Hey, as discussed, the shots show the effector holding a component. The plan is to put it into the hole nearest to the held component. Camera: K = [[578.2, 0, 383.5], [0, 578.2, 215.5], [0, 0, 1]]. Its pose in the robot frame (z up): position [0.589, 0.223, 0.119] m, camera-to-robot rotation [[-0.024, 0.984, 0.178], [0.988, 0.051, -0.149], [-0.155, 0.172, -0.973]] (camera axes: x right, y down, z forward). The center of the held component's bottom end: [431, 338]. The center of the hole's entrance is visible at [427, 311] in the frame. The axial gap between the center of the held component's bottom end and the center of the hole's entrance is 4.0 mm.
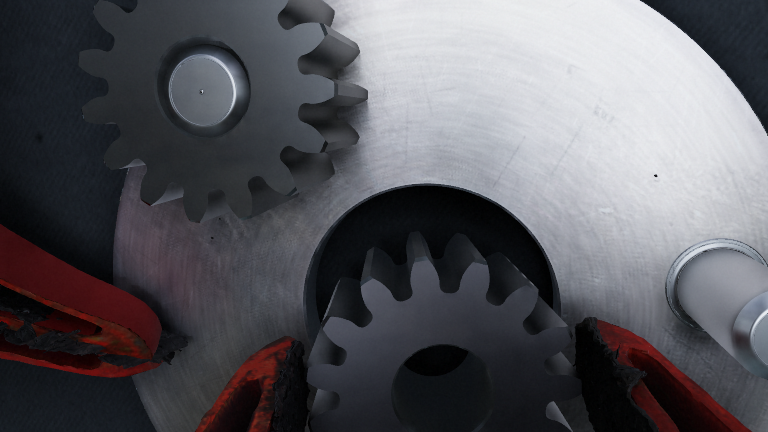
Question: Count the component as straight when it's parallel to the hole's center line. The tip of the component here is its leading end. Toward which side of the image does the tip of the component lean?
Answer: Left

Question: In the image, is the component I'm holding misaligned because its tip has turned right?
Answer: No

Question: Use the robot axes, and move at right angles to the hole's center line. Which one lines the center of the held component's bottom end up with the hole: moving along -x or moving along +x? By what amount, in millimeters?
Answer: -x, 4 mm

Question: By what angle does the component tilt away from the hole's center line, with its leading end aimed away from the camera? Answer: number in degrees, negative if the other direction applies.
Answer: 4

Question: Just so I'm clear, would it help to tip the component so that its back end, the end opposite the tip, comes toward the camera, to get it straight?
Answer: No

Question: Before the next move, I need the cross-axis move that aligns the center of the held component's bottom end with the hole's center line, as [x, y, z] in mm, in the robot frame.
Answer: [-4.0, -1.4, 0.0]

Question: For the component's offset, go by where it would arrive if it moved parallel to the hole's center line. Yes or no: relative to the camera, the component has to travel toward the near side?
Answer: Yes

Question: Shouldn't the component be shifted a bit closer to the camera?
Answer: Yes

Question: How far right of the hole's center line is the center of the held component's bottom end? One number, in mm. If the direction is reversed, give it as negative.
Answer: 2

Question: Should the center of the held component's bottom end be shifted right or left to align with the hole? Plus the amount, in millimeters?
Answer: Left, 2 mm

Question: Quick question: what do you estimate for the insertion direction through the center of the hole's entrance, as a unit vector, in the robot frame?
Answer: [0.00, 0.00, -1.00]

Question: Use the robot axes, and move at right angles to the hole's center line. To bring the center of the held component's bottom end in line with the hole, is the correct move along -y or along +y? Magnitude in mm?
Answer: -y, 1 mm
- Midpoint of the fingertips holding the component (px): [438, 365]
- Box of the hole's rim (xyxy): [307, 186, 558, 428]
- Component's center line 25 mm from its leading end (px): [443, 393]
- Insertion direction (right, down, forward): [0.16, -0.17, 0.97]
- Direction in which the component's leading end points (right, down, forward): [0.01, -0.13, 0.99]
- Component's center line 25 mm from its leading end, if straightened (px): [419, 400]
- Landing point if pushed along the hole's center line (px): [433, 330]
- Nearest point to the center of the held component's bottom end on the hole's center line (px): [425, 318]
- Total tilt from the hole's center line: 9°
